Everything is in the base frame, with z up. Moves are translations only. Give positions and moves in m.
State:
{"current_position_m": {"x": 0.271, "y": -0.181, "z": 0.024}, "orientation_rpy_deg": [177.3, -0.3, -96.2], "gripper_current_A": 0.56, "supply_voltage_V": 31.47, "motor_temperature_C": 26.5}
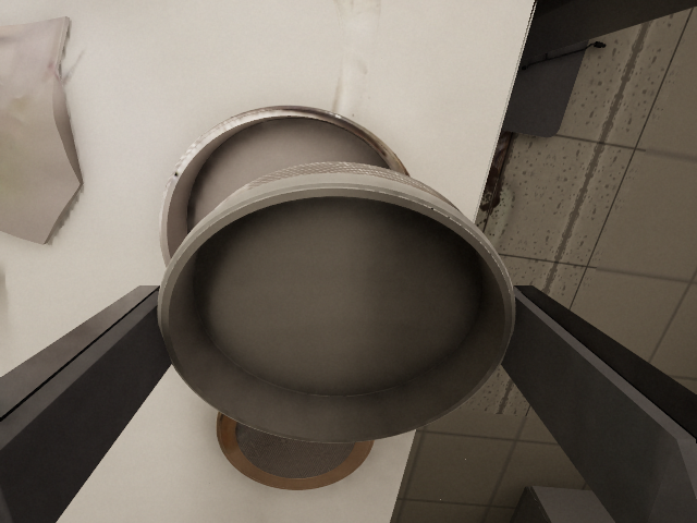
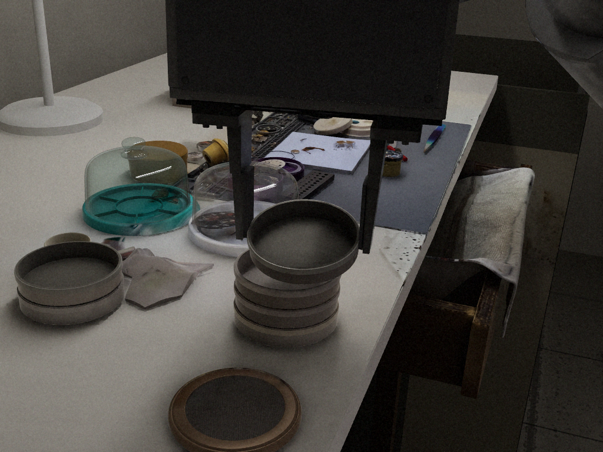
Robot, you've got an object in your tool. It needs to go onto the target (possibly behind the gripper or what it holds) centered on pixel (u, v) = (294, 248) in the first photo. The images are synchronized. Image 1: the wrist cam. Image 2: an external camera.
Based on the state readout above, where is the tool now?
{"x": 0.271, "y": -0.181, "z": 0.024}

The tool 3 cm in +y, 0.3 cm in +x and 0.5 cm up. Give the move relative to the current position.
{"x": 0.003, "y": 0.030, "z": 0.005}
